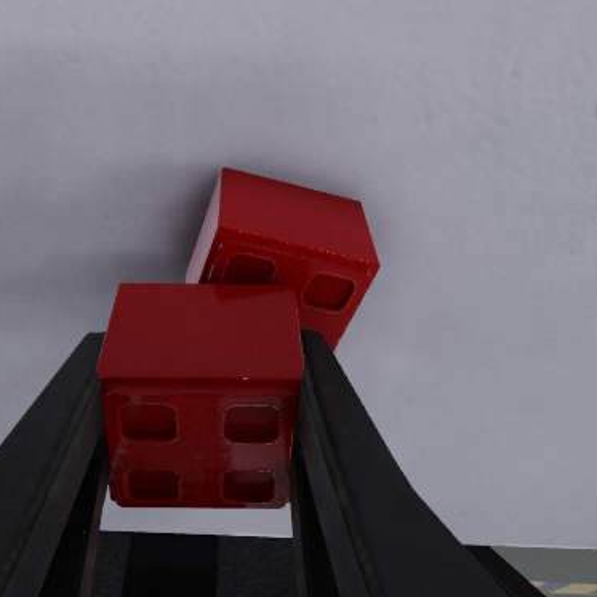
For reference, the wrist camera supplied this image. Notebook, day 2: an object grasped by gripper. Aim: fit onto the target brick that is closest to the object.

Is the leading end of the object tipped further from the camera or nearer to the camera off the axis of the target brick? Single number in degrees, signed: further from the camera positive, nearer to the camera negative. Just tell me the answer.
1.3

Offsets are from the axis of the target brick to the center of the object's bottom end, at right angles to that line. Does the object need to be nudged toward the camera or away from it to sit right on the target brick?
Toward it

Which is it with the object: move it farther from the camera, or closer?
Move it closer to the camera, 5.4 mm.

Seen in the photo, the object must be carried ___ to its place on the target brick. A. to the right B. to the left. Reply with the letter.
A

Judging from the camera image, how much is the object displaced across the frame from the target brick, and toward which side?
12.9 mm toward the left

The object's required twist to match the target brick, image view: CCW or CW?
CW

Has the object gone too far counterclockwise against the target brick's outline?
Yes
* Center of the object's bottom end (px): [206, 345]
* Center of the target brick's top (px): [275, 313]
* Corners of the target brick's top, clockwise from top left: [223, 239], [375, 275], [319, 376], [183, 347]
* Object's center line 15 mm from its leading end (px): [202, 420]
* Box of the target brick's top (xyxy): [183, 239, 375, 376]
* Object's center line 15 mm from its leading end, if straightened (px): [201, 421]
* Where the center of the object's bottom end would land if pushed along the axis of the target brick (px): [207, 332]
